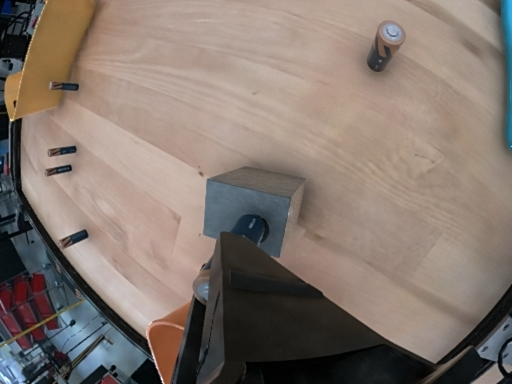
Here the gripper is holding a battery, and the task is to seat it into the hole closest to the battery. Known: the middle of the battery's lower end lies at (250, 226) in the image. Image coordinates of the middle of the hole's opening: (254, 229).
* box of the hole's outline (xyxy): [239, 214, 269, 243]
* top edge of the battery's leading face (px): (250, 213)
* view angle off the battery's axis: 30°
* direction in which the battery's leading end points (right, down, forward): [0.23, -0.30, 0.93]
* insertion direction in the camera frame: [0.33, -0.22, 0.92]
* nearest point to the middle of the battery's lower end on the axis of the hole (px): (251, 231)
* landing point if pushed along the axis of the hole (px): (253, 224)
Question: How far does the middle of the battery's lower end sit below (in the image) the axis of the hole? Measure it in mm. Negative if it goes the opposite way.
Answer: -2.6
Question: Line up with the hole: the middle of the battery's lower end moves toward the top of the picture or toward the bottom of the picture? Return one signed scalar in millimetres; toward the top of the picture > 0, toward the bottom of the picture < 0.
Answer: -2.6
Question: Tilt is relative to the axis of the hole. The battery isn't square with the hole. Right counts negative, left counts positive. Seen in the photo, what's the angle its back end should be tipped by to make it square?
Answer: 6°
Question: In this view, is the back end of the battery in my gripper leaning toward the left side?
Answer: No
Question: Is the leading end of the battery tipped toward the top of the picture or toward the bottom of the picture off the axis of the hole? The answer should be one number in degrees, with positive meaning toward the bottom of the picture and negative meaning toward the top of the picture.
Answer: -4
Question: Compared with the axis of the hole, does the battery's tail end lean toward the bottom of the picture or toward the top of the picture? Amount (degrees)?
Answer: 4° down
